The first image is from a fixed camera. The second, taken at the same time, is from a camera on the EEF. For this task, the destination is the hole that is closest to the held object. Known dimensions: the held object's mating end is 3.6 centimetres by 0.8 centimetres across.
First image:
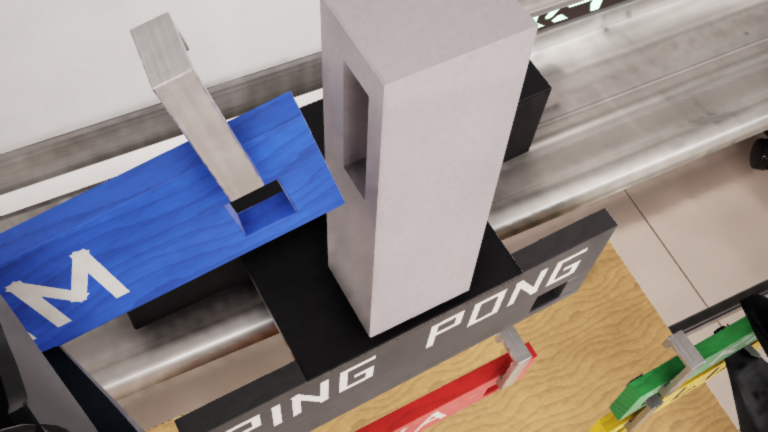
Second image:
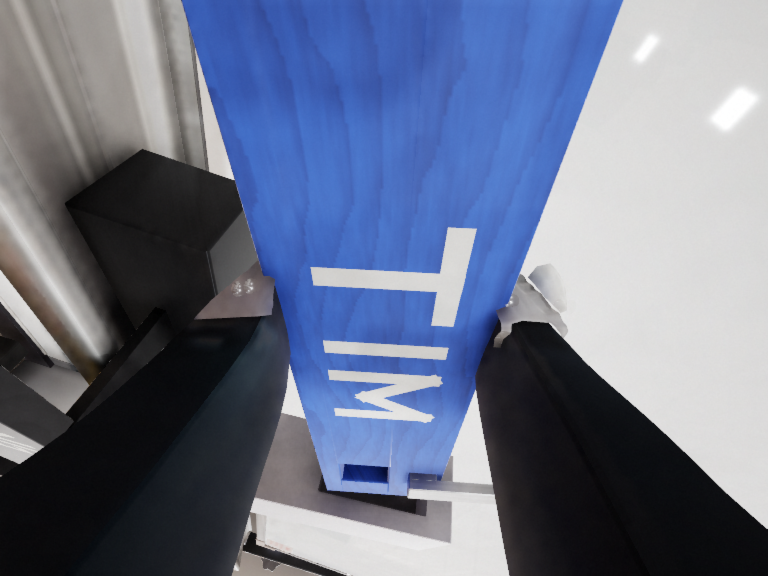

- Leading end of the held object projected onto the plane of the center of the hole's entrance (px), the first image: [355, 136]
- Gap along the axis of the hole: 9.2 mm
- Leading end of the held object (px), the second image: [381, 481]
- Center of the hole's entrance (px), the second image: [375, 485]
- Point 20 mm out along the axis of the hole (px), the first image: [276, 167]
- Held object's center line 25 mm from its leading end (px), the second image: [382, 452]
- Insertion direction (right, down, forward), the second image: [-0.24, 0.62, 0.75]
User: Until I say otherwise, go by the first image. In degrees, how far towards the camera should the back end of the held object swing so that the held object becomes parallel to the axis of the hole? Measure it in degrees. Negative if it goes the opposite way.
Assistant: 14
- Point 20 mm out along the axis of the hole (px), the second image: [389, 473]
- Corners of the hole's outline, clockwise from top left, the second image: [326, 455], [428, 480], [426, 516], [317, 491]
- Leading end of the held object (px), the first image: [319, 150]
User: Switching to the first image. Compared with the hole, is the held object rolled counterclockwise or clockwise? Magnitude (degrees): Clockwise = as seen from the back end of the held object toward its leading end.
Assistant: 5 degrees counterclockwise
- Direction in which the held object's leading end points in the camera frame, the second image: [-0.02, 0.72, 0.69]
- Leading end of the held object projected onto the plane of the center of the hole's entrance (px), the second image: [375, 486]
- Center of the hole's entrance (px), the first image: [354, 135]
